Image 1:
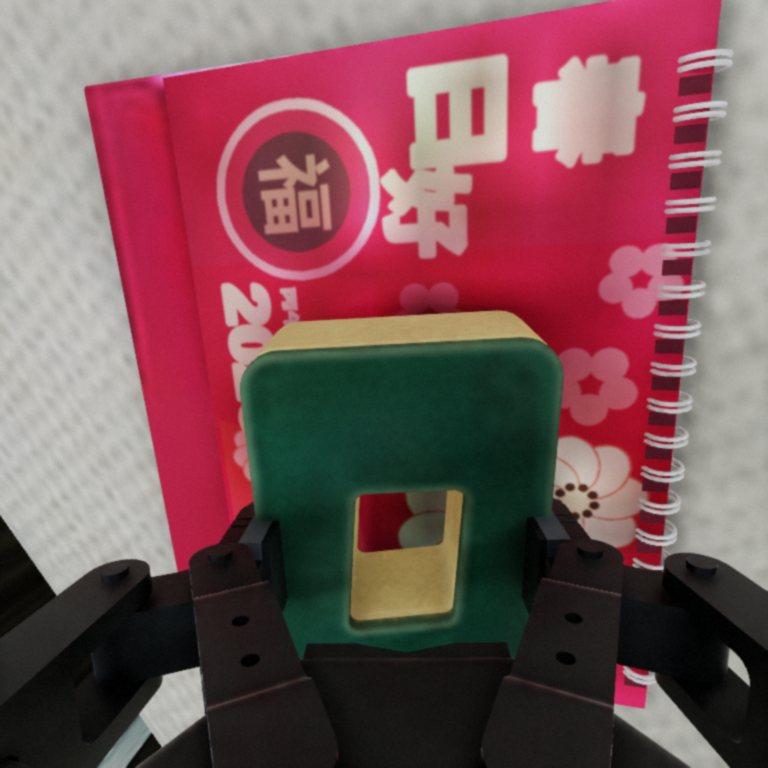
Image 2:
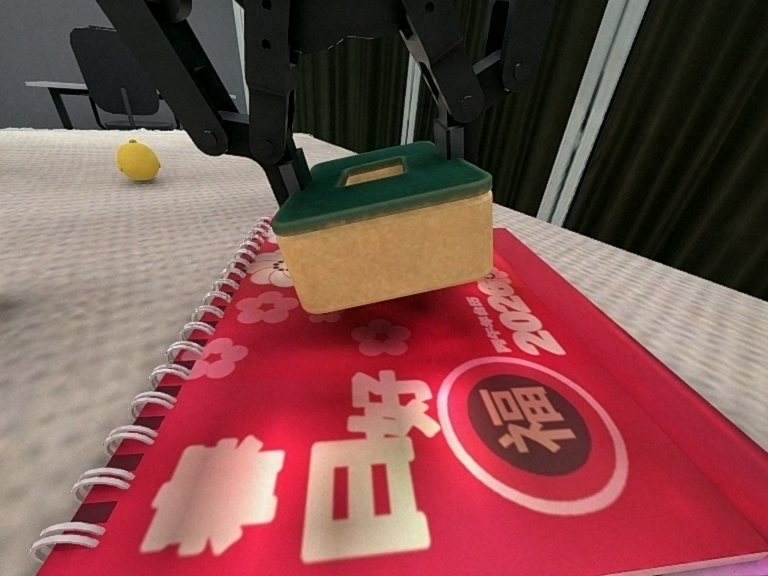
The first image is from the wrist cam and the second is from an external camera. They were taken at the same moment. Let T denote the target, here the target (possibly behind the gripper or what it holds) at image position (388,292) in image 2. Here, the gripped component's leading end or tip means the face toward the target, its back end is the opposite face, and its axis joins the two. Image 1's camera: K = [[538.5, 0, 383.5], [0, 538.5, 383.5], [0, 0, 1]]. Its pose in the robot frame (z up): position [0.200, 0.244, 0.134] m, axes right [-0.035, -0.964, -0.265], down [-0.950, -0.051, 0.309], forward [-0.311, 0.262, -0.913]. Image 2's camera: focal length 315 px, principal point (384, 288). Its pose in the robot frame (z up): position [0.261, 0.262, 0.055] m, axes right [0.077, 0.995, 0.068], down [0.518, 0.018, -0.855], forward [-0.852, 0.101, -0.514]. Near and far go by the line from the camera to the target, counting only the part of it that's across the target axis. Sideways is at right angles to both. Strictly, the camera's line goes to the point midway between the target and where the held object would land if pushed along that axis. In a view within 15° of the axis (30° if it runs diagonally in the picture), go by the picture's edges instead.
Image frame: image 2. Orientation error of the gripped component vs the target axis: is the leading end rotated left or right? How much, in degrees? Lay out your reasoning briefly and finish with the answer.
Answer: Leading end at (387, 237)
30 mm back along its center line: (374, 174)
If it were straight, that would be at (392, 173)
The difference has a component of 17.0 px left
At about 2.28 px/mm, that's 17.0 / 2.28 = 7.5 mm
Its back end leans asin(7.5 / 30) = 14° that way, so its leading end points right
So: Right, 14 degrees
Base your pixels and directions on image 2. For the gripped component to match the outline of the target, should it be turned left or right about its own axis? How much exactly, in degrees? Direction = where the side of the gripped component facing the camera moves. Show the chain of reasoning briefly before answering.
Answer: Across its leading end, its midline runs from (318, 251) to (456, 224)
Matched to the target, that would run from (318, 252) to (455, 223)
So it's rolled about 2° left
So: Right, 2 degrees
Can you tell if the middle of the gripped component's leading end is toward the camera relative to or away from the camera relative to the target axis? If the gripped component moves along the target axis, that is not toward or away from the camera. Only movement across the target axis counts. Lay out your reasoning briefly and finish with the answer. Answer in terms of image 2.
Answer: Image 2: leading end at (387, 237), target at (388, 292)
Image 1: leading end at (401, 500), target at (414, 415)
Let g be the gap along the axis, d the offset away from image 2's camera, and s the offset to the right in image 2
s ≈ -2.6 mm
In image 2 it looks 26.5 mm out along the axis: 0.85 g + 0.53 d + 0.01 s = 26.5
In image 1 it looks 23.7 mm out along the axis: 0.42 g + 0.84 d + 0.34 s = 23.7
Solving: g = 18.8 mm, d = 19.9 mm
So: Away
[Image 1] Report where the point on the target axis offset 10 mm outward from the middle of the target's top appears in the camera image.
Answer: (406, 427)
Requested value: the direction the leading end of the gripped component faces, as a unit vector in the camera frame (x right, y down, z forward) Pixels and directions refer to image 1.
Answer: [0.02, -0.33, 0.94]
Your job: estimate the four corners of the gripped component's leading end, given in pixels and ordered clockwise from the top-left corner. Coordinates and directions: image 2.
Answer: (328, 216), (433, 194), (502, 280), (300, 319)
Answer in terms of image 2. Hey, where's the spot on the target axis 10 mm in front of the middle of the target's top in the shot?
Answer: (389, 273)
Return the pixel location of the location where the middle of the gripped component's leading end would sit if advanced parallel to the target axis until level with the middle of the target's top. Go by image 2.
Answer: (384, 272)
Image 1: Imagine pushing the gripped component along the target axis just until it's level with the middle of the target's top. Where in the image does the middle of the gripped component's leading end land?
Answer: (415, 471)
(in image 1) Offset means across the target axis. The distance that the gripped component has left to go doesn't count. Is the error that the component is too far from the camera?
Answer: Yes
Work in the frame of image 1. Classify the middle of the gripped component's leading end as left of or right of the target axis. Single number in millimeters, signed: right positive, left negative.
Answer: +8.7
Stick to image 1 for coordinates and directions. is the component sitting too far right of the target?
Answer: yes
